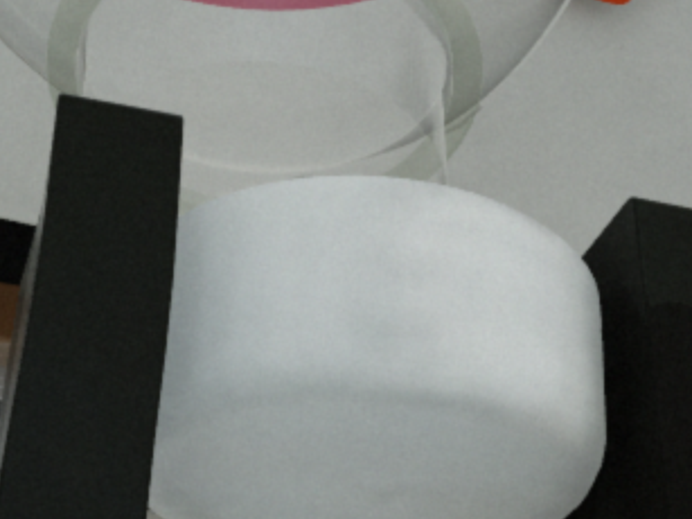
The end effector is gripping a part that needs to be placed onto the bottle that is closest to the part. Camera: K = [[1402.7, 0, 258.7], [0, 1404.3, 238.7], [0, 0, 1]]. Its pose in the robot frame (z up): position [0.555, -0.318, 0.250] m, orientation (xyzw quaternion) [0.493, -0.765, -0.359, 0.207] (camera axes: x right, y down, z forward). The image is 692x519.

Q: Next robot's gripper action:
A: Tilt the part's tail end 8° towards the camera, pivoting on its leading end. Shift the part 0.60 cm left and 0.55 cm towards the camera. Then guide it straight on.
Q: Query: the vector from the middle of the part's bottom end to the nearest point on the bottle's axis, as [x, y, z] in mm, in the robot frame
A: [7.5, 3.2, 0.0]
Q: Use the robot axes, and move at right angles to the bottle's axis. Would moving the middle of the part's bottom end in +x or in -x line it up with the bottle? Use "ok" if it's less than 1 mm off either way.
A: +x
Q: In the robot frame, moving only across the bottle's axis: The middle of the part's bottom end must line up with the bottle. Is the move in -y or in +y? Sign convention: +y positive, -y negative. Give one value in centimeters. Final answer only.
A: 0.32
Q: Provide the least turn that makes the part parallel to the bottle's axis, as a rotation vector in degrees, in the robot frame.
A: [5, 7, 0]
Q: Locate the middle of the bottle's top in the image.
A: (258, 203)
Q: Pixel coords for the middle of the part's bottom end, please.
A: (357, 308)
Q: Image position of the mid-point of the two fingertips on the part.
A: (361, 257)
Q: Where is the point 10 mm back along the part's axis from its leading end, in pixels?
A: (353, 461)
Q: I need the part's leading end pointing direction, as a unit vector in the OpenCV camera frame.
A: [0.06, -0.84, 0.54]
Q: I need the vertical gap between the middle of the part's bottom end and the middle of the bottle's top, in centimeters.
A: 0.34 cm
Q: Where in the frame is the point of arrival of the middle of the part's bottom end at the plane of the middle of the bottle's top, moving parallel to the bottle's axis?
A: (356, 265)
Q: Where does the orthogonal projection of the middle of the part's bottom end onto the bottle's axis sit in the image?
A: (255, 246)
